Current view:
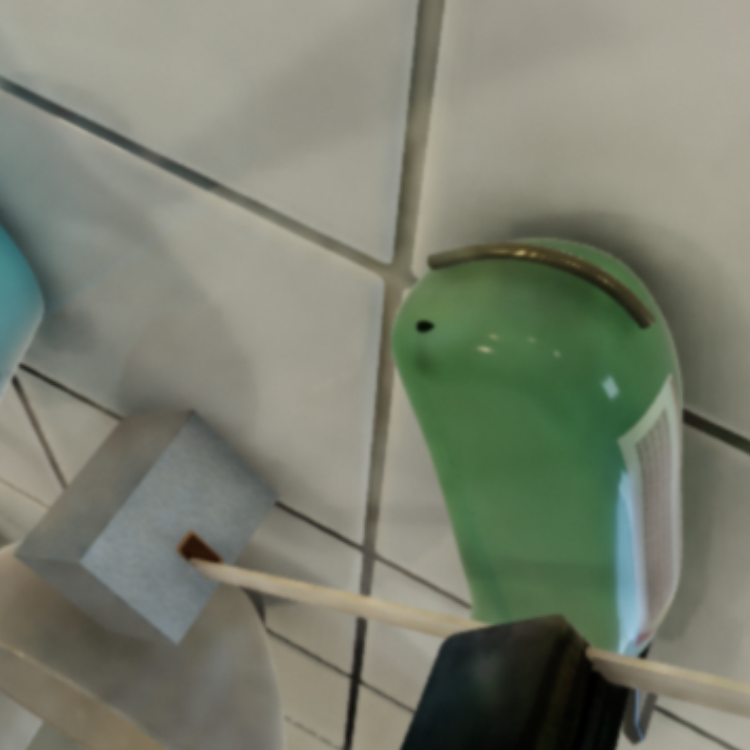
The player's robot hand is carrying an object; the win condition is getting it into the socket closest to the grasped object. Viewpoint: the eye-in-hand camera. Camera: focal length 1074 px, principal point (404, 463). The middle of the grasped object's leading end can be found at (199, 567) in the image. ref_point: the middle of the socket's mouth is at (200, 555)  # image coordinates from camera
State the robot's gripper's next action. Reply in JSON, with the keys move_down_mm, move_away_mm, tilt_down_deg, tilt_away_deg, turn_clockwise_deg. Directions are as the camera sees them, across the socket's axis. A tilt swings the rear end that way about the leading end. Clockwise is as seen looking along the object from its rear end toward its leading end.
{"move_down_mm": -2.9, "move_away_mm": 0.0, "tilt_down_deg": -3, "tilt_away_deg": 9, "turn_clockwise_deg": 0}
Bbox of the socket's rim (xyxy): [179, 532, 221, 577]
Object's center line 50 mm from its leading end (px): (295, 590)

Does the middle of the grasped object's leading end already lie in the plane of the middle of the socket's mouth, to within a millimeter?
Yes
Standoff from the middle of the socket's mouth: 0 mm
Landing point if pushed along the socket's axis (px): (198, 567)
